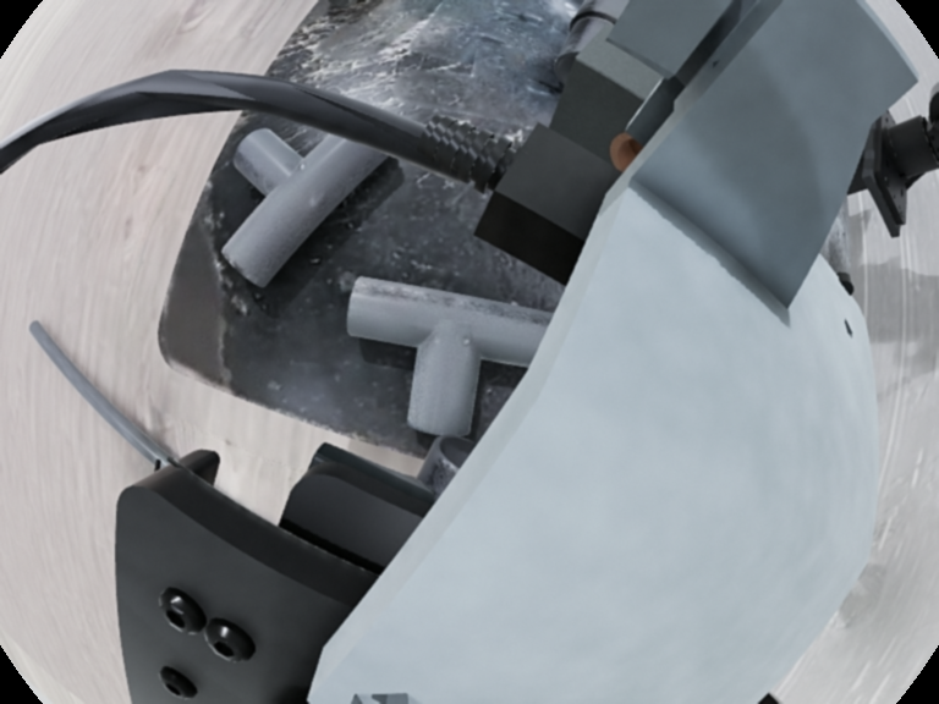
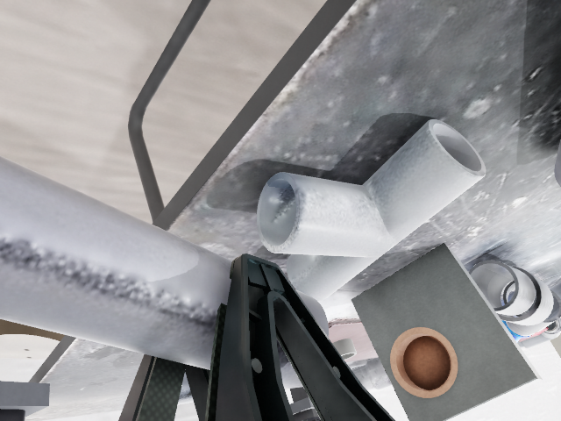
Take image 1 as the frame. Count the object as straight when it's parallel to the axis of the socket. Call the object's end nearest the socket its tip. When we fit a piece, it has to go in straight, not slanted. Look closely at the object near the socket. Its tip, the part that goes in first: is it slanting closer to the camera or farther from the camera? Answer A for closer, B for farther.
A

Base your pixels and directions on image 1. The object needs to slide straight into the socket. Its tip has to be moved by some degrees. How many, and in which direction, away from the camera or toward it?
14 degrees, away from the camera.
